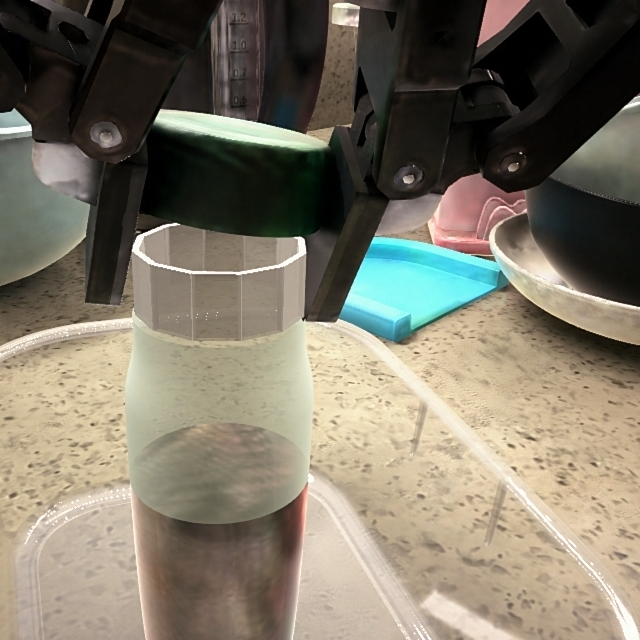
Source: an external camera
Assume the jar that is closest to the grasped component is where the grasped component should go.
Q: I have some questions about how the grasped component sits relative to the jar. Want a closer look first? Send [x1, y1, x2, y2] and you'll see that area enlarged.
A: [90, 80, 380, 370]
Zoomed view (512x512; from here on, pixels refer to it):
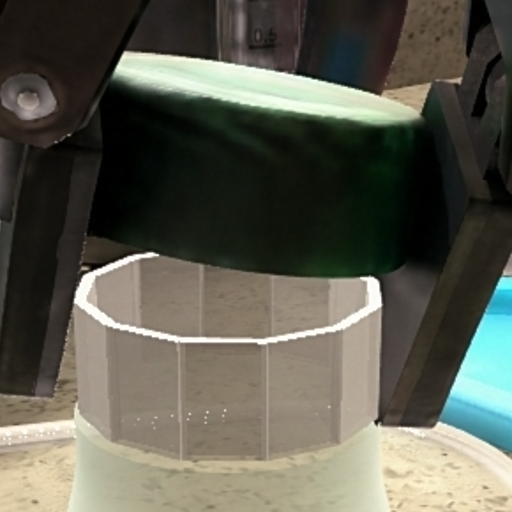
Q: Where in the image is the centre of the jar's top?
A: [229, 290]
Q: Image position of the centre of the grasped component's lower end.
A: [233, 232]
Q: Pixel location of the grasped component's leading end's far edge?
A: [231, 197]
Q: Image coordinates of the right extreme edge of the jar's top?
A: [382, 290]
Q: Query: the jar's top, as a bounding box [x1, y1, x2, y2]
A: [73, 246, 381, 343]
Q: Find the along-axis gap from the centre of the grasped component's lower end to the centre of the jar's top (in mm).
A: 6 mm
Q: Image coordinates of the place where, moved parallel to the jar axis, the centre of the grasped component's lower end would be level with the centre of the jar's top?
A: [233, 280]
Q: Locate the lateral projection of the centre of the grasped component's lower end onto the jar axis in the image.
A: [229, 240]
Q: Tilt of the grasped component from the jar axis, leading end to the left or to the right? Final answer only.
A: Left
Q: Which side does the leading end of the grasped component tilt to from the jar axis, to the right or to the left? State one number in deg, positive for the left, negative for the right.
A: 8.4
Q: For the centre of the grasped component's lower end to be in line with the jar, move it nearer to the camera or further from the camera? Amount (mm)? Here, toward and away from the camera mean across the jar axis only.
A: Nearer, 4 mm
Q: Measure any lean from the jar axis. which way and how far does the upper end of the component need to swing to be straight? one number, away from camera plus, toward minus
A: -4.0°
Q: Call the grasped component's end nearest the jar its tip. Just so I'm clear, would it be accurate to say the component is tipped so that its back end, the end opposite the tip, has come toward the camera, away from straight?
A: No
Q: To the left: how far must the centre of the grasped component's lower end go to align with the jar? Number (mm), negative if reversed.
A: 0
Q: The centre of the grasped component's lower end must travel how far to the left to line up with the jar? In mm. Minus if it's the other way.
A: 0
